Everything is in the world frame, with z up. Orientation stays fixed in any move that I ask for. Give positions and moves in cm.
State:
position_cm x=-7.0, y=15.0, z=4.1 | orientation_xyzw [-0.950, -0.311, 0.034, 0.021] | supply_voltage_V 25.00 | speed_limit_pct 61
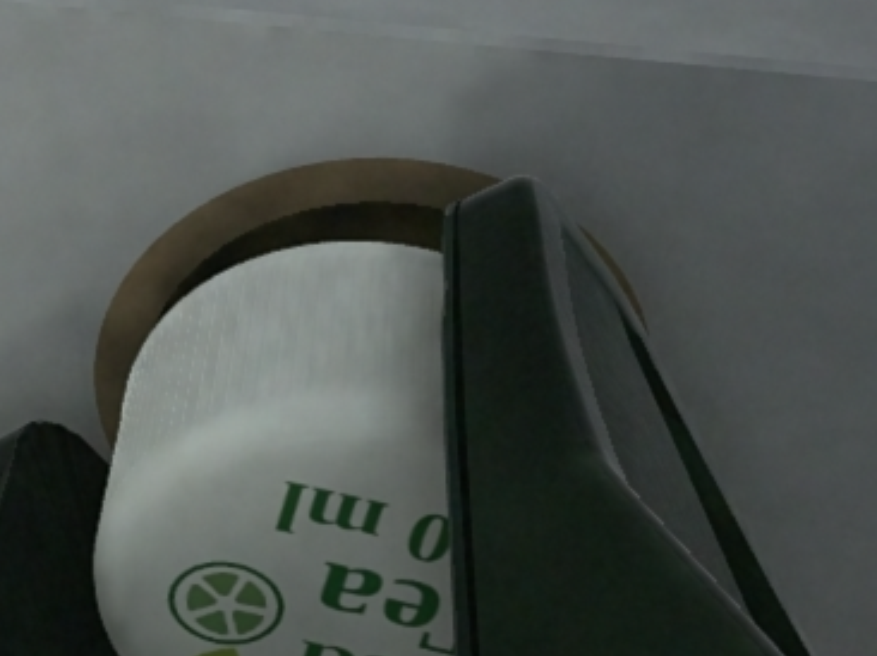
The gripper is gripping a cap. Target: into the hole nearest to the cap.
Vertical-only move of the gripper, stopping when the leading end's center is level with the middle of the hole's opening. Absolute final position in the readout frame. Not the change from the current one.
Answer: x=-7.0, y=15.0, z=3.1

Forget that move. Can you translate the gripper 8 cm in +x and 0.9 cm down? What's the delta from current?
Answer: x=8.0, y=0.0, z=-0.9
